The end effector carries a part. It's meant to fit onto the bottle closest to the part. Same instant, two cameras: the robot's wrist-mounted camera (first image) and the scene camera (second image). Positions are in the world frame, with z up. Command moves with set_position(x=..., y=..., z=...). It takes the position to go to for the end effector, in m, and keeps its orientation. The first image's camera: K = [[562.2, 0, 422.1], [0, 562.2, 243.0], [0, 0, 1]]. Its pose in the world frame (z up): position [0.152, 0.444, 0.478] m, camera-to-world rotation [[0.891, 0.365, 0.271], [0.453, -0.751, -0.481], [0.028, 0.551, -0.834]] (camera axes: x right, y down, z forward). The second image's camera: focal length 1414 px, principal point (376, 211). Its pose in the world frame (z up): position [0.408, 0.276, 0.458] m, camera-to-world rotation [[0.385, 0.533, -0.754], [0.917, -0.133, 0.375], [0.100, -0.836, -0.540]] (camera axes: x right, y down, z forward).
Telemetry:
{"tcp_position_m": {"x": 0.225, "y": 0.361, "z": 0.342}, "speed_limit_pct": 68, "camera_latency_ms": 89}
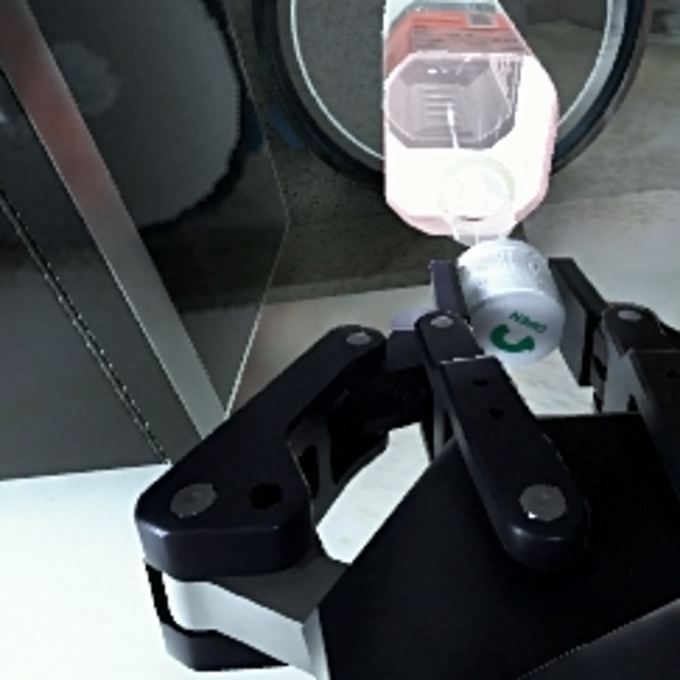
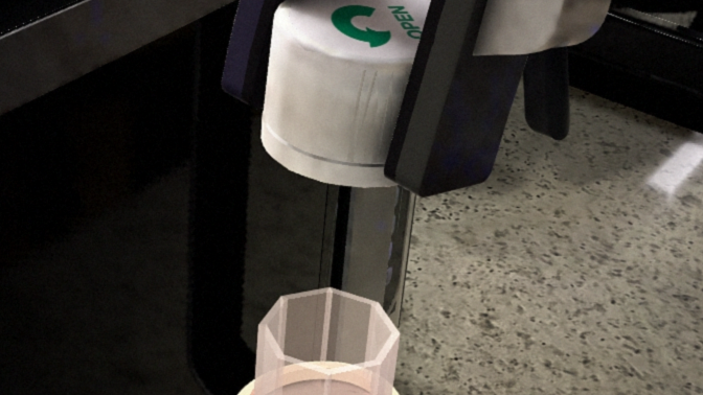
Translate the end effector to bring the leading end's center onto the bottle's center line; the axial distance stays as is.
set_position(x=0.226, y=0.359, z=0.342)
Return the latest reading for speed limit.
68%
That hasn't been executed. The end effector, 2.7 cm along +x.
set_position(x=0.252, y=0.361, z=0.342)
